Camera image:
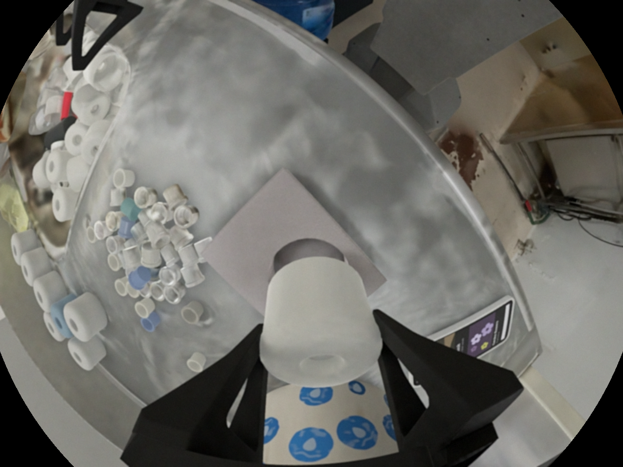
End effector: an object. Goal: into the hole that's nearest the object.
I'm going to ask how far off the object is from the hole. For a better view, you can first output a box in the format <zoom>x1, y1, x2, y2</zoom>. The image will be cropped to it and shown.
<zoom>230, 190, 420, 380</zoom>
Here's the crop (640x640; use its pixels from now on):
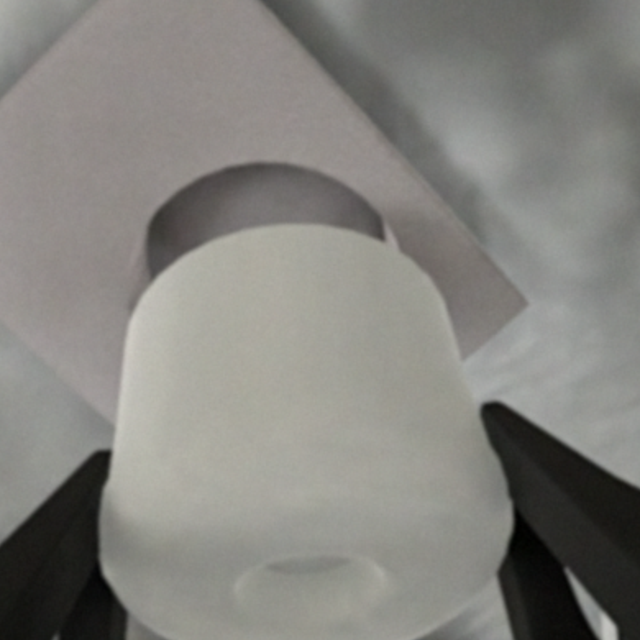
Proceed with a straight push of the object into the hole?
Not yet. Swing the object's tail end 15° towards the camera, pivoting on its leading end. Shift the object 4.1 mm left. Then push it straight in.
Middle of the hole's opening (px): [266, 299]
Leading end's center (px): [289, 359]
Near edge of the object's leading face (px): [287, 223]
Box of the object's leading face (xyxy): [127, 223, 450, 462]
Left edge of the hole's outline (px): [126, 302]
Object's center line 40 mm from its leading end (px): [306, 549]
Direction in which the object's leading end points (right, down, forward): [-0.04, -0.45, 0.89]
